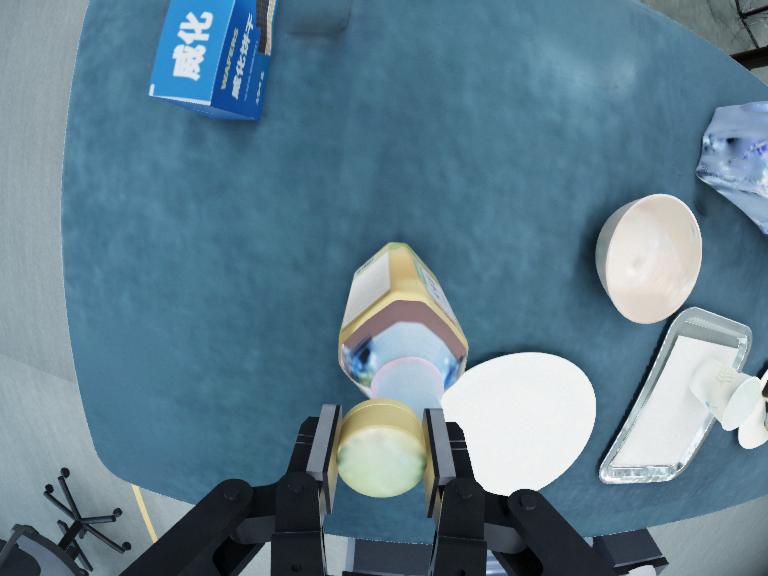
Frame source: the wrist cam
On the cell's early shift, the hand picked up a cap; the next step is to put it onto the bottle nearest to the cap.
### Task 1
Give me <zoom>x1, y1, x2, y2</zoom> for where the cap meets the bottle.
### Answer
<zoom>270, 310, 470, 510</zoom>
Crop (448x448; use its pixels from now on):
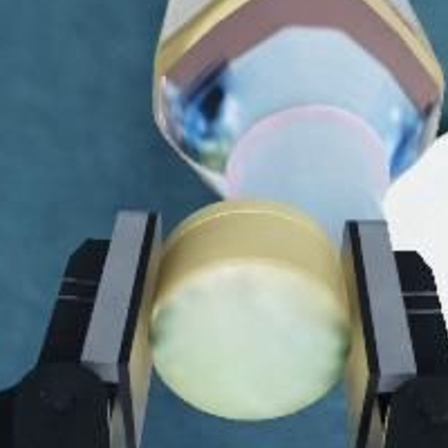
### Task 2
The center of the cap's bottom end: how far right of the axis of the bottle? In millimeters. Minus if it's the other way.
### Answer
-11.9
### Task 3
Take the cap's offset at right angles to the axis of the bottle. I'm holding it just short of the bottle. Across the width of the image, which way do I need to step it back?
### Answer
To the right.
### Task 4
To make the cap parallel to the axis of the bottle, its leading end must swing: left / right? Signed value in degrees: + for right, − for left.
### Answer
1
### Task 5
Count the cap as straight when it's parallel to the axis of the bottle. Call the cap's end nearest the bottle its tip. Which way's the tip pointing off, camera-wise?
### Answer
Away from the camera.
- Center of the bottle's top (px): [314, 234]
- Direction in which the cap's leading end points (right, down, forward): [0.00, -0.17, 0.99]
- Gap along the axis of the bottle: 13.2 mm
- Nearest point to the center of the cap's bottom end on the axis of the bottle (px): [318, 277]
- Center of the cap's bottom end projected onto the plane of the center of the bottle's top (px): [250, 234]
